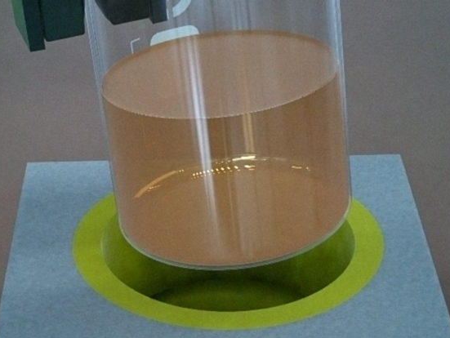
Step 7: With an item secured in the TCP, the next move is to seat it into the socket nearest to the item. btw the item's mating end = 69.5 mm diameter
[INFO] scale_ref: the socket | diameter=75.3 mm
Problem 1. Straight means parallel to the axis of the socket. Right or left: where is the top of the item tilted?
left
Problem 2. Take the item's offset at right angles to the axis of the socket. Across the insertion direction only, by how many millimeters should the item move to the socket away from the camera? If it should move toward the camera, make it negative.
-3 mm
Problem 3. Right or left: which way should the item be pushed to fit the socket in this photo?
It should be pushed to the left.
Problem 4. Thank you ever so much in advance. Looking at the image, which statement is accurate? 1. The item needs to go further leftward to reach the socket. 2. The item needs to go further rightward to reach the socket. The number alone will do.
1
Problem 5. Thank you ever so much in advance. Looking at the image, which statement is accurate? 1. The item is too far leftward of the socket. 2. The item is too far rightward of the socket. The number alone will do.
2
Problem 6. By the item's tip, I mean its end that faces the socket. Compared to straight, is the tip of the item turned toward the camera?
Yes
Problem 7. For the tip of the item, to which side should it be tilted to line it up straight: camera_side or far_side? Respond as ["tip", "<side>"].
["tip", "far_side"]
